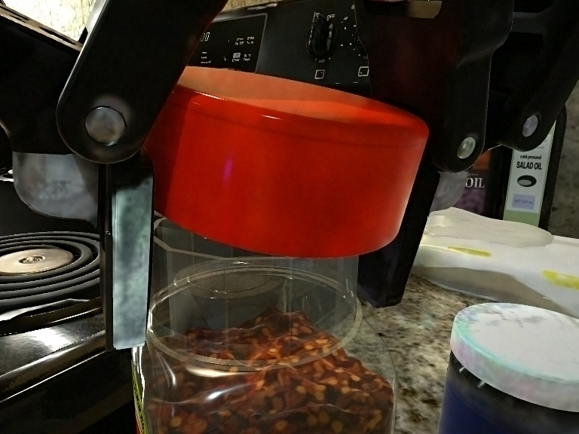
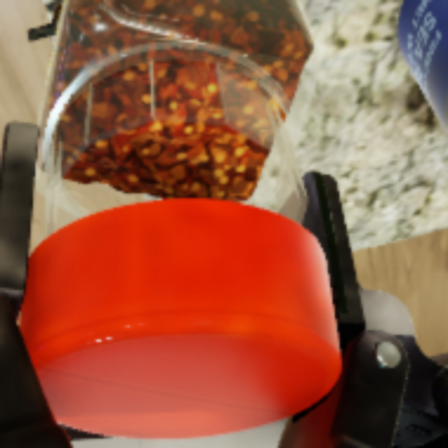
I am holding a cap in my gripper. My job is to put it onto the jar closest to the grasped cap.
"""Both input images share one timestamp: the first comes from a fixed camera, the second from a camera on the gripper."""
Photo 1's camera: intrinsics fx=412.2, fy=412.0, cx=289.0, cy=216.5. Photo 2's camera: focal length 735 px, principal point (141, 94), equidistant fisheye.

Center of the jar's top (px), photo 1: (254, 225)
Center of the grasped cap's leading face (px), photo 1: (274, 193)
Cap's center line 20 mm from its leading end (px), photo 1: (290, 103)
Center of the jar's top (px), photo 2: (175, 222)
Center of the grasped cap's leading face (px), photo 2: (174, 284)
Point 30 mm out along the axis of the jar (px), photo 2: (181, 349)
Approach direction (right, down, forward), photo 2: [0.00, -0.54, 0.84]
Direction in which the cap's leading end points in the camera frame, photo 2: [-0.02, -0.72, 0.69]
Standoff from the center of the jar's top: 9.0 mm
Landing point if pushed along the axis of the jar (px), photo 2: (173, 250)
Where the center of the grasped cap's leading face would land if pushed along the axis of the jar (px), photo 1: (273, 232)
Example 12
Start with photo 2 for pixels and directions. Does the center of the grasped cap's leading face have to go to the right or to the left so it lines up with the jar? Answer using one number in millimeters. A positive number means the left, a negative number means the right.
-0.7
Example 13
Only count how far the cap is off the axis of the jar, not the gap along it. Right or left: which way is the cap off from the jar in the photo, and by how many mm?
Left, 0.7 mm
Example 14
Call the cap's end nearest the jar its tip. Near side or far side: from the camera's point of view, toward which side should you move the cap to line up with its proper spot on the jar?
Near side
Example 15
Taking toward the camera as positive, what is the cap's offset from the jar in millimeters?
-7.7 mm
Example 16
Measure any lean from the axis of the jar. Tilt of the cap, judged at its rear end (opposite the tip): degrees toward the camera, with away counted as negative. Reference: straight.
-14°
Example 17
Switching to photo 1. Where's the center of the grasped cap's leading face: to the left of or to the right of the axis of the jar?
Right
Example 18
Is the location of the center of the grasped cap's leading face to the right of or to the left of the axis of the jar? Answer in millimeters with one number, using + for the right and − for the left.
+4.5
